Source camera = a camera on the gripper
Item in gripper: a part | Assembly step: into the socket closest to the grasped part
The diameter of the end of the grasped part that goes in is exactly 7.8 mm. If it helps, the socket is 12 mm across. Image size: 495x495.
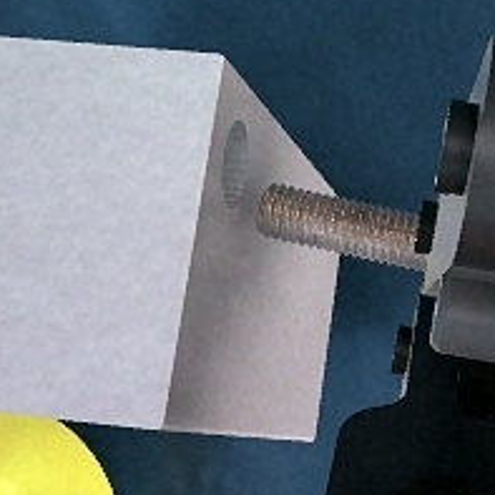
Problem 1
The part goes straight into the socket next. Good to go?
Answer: No. Tilt the part's back end 7° toward the top of the picture and 4° toward the viewer, pivoting on its leading end. Move the part 6 mm toward the top of the picture and 5 mm toward the viewer. Then slide it straight in.
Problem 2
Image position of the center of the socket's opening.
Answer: (235, 164)
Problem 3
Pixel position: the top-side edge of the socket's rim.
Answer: (240, 119)
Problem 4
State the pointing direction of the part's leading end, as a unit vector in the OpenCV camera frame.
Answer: [-0.98, -0.21, 0.02]
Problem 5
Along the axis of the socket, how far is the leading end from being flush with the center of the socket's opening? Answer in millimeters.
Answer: 3 mm
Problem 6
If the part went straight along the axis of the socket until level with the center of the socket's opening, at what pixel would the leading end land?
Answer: (241, 206)
